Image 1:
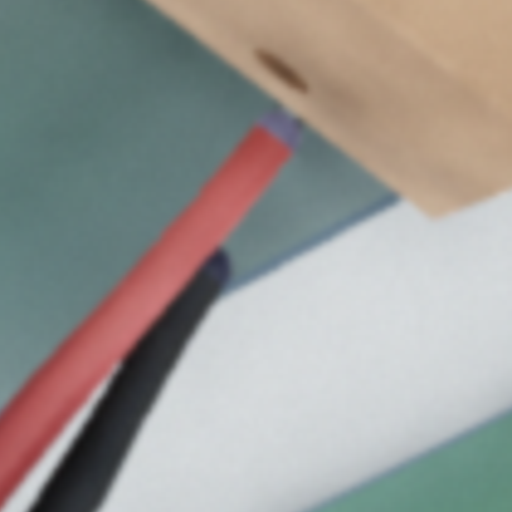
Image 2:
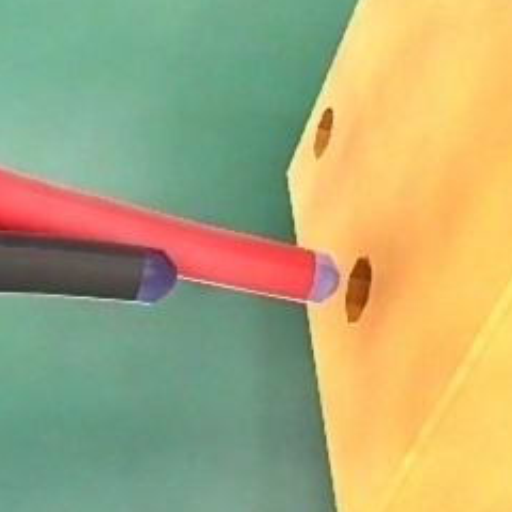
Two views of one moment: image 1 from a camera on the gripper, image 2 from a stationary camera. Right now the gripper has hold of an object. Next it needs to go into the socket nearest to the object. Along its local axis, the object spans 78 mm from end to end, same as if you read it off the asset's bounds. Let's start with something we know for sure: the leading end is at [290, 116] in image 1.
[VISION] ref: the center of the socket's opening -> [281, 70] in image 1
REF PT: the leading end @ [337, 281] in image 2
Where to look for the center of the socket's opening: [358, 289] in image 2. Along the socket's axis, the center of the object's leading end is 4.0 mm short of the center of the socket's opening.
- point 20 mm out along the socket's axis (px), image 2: [160, 251]
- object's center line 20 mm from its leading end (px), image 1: [175, 273]
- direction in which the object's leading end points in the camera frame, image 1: [0.59, -0.78, 0.21]
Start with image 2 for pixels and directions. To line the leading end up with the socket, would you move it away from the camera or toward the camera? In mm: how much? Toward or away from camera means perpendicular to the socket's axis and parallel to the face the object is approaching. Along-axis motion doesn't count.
away, 5 mm
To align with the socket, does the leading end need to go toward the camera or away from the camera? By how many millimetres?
away, 5 mm
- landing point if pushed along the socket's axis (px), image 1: [313, 86]
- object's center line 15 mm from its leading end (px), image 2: [179, 254]
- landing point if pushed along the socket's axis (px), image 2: [375, 288]
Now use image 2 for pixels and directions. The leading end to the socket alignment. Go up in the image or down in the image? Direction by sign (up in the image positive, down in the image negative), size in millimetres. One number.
0
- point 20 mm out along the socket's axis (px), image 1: [167, 220]
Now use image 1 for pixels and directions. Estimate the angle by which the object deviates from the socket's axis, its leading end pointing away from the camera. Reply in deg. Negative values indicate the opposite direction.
-1
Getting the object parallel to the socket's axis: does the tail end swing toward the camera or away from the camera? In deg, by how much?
toward, 1°
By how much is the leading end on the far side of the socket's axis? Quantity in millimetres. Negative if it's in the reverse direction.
-3
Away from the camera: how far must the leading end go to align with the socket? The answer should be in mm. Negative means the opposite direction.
3
